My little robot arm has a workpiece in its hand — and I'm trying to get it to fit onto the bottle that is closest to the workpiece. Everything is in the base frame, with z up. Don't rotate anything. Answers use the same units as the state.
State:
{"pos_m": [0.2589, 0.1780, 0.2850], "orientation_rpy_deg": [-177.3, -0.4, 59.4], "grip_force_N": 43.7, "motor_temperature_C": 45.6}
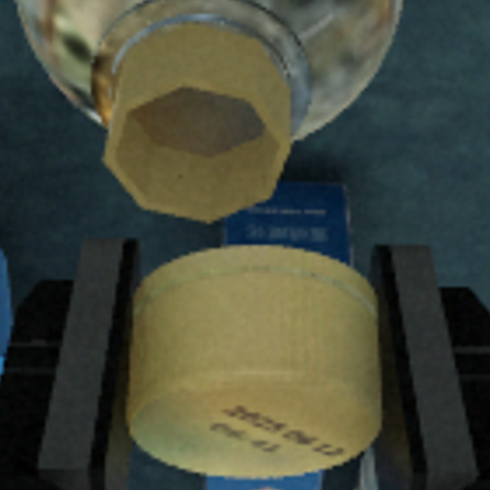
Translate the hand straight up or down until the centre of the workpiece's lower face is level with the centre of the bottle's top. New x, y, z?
[0.2589, 0.1780, 0.2659]

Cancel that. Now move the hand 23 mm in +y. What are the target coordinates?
[0.2589, 0.2010, 0.2850]

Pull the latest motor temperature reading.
45.6 C
